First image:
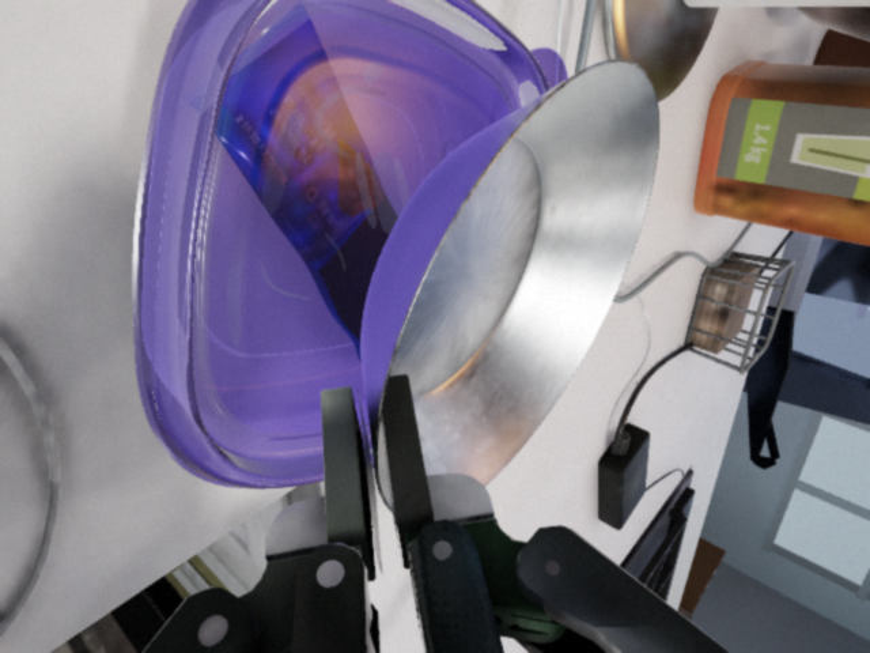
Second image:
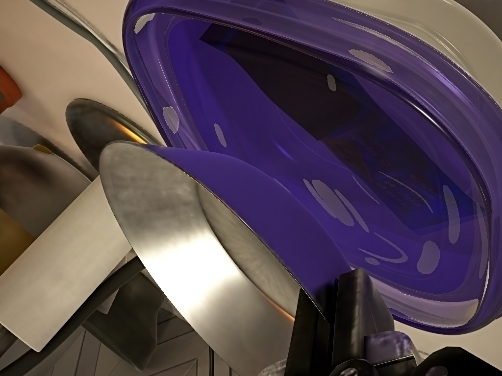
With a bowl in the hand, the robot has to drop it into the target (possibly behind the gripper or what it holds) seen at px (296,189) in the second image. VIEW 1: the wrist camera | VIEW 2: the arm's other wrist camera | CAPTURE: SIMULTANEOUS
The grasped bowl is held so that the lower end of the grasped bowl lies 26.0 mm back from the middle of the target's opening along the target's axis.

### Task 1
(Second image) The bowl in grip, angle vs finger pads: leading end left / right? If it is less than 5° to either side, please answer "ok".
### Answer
right

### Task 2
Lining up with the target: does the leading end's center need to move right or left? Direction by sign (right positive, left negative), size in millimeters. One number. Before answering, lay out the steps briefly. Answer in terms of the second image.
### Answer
Leading end at (273,248), target at (296,189)
Gap along the axis ≈ 26.0 mm
Pushed straight in, it lands at (312,198)
Its miss has a component of 17.8 px right
Scale that way ≈ 2.54 px/mm
Offset = 17.8 / 2.54 = 7.0 mm
So: -7.0

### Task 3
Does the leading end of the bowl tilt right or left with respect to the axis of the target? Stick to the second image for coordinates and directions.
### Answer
right

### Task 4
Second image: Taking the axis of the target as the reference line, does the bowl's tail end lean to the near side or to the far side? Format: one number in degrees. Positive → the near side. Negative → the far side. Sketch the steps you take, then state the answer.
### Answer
If it were straight, the bowl would be seen about 71° from end-on
It's seen about 68° from end-on
Its tail end leans 71 - 68 = 3° to the near side, so its leading end points to the far side
So: 3

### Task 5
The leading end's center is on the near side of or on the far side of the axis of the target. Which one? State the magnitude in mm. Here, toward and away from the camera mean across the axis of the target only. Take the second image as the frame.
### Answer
2.2 mm to the near side
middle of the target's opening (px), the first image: (414,259)
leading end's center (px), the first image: (461,274)
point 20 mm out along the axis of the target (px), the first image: (459,274)
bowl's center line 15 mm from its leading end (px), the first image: (501,295)
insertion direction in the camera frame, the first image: [-0.74, -0.32, 0.59]
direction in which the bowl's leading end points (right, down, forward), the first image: [-0.77, -0.44, 0.46]
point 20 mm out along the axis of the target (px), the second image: (267,226)
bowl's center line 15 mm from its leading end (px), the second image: (245,274)
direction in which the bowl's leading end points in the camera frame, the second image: [0.70, -0.58, 0.42]
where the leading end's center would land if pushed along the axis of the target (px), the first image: (400,253)
